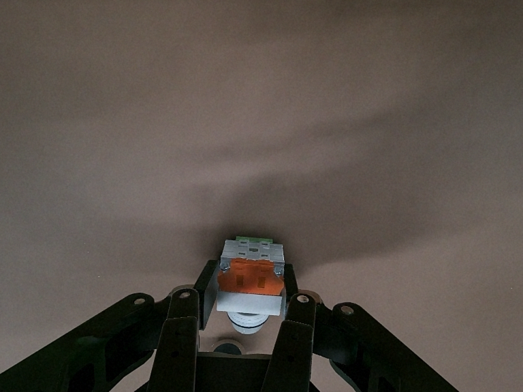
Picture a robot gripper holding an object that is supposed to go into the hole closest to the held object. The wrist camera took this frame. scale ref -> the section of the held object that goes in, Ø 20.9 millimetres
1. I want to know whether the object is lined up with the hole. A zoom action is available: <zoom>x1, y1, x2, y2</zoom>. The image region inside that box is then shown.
<zoom>140, 192, 340, 392</zoom>
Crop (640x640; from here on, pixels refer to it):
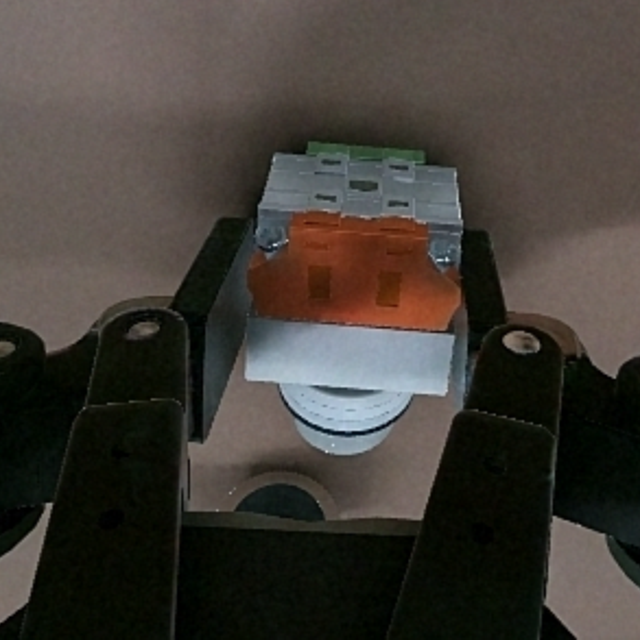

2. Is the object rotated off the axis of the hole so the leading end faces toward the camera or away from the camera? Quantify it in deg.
0.3 degrees toward

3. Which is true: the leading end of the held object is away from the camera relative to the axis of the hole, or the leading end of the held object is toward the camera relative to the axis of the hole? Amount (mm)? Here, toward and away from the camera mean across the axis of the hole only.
2 mm away
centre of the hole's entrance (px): [276, 528]
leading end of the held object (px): [343, 411]
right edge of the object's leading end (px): [394, 412]
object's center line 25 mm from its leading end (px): [352, 315]
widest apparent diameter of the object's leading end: 102 px
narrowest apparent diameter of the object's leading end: 84 px
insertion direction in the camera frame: [-0.07, 0.93, 0.36]
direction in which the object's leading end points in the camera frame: [-0.08, 0.93, 0.36]
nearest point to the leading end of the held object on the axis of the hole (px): [280, 418]
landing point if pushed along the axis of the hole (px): [336, 520]
